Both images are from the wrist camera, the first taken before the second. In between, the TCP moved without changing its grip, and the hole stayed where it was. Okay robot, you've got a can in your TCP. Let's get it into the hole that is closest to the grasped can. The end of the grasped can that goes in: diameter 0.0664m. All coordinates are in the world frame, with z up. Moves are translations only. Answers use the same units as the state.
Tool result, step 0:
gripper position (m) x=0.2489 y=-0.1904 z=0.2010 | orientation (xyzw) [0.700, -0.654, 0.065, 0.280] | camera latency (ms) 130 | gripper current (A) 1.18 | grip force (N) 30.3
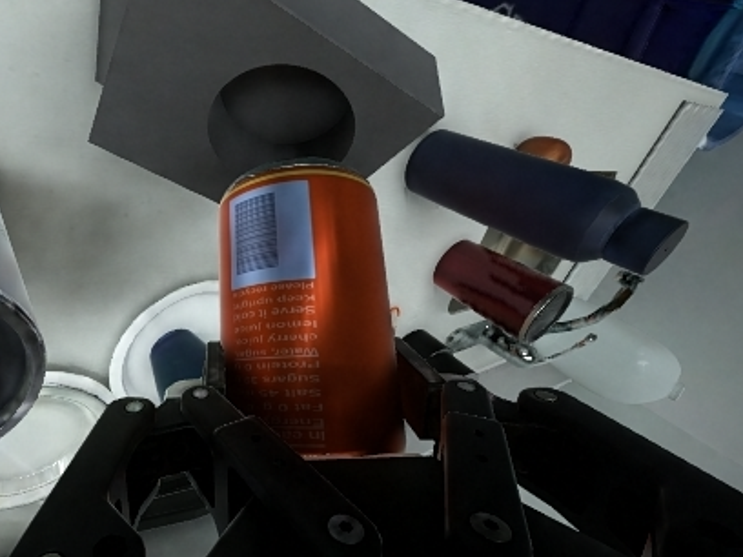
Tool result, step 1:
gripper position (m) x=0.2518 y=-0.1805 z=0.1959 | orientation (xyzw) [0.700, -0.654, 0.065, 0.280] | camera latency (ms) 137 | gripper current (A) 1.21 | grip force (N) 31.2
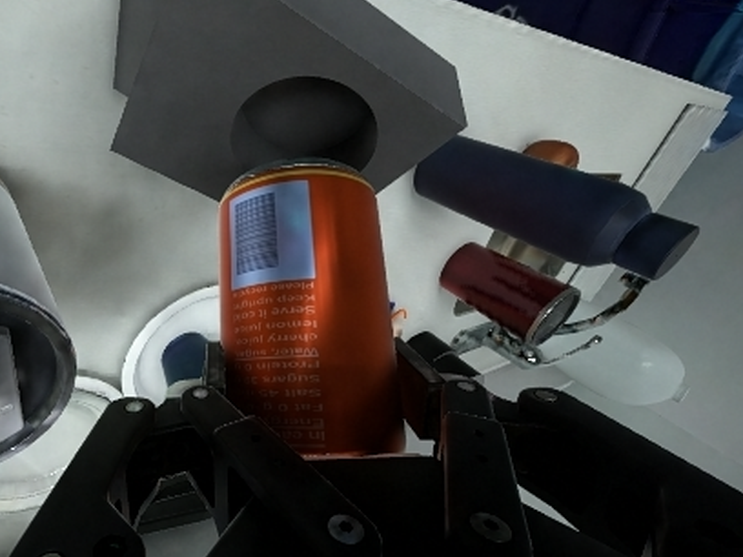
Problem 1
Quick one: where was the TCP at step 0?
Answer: x=0.2489 y=-0.1904 z=0.2010
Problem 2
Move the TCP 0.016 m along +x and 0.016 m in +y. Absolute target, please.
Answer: x=0.2678 y=-0.1645 z=0.1959
